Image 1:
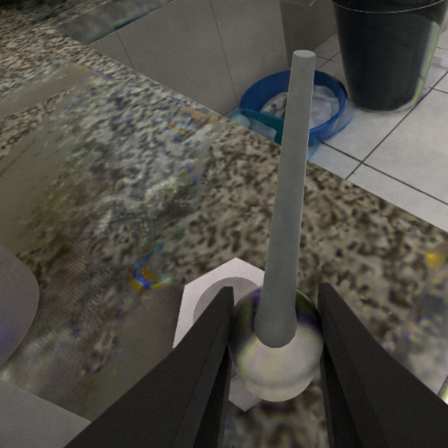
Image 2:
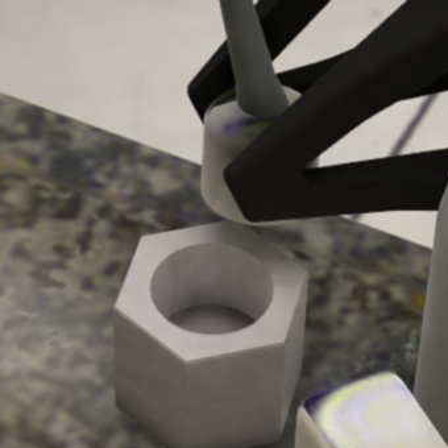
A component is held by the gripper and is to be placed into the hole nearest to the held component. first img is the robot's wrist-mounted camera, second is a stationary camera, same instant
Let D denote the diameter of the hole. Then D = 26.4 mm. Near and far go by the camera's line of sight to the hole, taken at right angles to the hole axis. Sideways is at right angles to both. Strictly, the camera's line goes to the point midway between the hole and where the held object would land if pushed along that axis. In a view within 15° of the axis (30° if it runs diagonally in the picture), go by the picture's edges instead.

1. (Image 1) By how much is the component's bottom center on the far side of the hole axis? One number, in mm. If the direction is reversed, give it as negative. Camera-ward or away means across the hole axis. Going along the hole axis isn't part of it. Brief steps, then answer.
Image 1: bottom at (275, 350), hole at (230, 313)
Image 2: bottom at (258, 190), hole at (211, 288)
Let g be the gap along the axis, d the offset away from image 1's camera, and s the offset to the right in image 1
s ≈ 7.6 mm
In image 1 it looks -15.6 mm out along the axis: 0.45 g + 0.89 d - 0.05 s = -15.6
In image 2 it looks 21.4 mm out along the axis: 0.67 g - 0.53 d + 0.52 s = 21.4
Solving: g = 8.9 mm, d = -21.6 mm
So: -21.6
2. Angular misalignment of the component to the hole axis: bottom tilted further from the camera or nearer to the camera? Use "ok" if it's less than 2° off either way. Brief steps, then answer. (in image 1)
Bottom at (275, 350)
50 mm back along its center line: (275, 280)
If it were straight, that would be at (240, 264)
The difference has a component of 30.0 px nearer to the camera
At about 4.56 px/mm, that's 30.0 / 4.56 = 6.6 mm
Its upper end leans asin(6.6 / 50) = 8° that way, so its bottom points further from the camera
So: further
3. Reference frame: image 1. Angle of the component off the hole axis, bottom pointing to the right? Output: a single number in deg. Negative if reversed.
-5
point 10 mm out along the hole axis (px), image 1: (223, 300)
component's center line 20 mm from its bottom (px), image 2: (264, 114)
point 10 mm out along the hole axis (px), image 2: (212, 256)
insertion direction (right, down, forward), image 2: [-0.07, 0.63, 0.78]
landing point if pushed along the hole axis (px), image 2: (257, 219)
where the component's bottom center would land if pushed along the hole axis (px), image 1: (279, 360)
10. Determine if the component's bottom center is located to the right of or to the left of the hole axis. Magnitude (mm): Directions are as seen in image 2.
9.3 mm right
